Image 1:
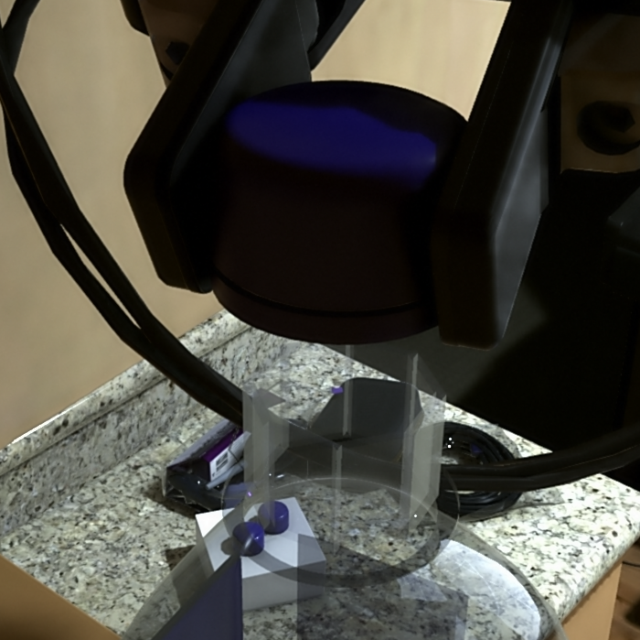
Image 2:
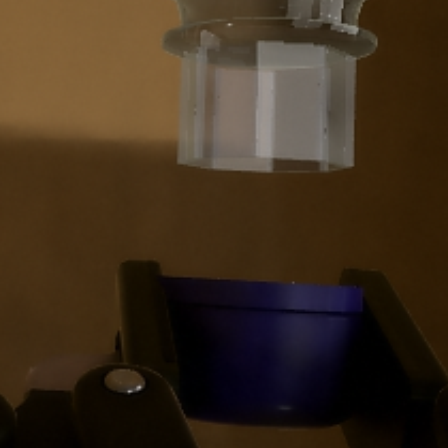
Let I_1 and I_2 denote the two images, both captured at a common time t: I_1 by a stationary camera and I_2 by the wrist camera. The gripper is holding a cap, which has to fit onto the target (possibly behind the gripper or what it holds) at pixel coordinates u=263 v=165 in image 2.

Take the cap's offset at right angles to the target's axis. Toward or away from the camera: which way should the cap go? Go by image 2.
Toward the camera
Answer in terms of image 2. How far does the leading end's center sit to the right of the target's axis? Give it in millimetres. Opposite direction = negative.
0
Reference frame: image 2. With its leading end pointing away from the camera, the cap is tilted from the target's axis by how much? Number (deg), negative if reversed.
1.0
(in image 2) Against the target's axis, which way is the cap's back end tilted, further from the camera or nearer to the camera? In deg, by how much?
1.0 degrees nearer
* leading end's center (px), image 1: [341, 276]
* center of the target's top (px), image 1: [343, 388]
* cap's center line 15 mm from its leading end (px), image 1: [343, 159]
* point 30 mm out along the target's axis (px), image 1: [350, 171]
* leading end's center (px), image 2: [256, 281]
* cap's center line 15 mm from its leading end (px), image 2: [252, 382]
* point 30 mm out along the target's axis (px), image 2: [257, 368]
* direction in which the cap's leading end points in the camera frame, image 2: [0.06, -0.99, 0.09]
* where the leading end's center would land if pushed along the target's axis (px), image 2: [260, 166]
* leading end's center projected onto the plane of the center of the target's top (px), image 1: [337, 397]
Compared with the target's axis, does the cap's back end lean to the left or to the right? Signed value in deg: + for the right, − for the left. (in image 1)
-0.5
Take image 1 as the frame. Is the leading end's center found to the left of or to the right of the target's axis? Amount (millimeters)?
1 mm left
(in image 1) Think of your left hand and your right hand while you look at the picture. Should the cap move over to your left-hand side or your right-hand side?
It should move over to the right-hand side.
